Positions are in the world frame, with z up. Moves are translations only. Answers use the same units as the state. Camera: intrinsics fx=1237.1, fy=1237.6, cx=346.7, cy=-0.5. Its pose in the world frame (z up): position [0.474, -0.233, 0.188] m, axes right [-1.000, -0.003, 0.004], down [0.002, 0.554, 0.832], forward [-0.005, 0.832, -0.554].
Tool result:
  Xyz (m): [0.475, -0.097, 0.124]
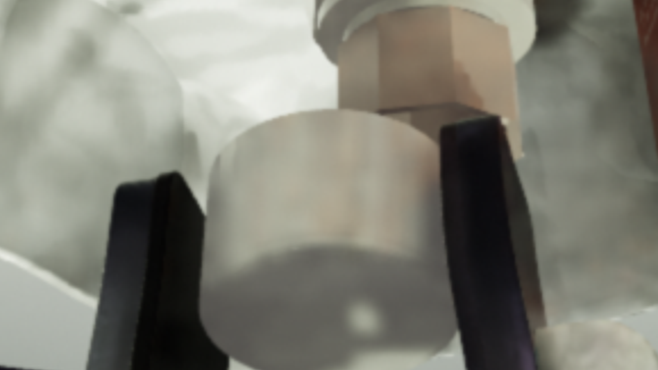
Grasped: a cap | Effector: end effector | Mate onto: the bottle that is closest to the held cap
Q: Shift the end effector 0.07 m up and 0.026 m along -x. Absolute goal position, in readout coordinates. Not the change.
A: [0.449, -0.097, 0.194]
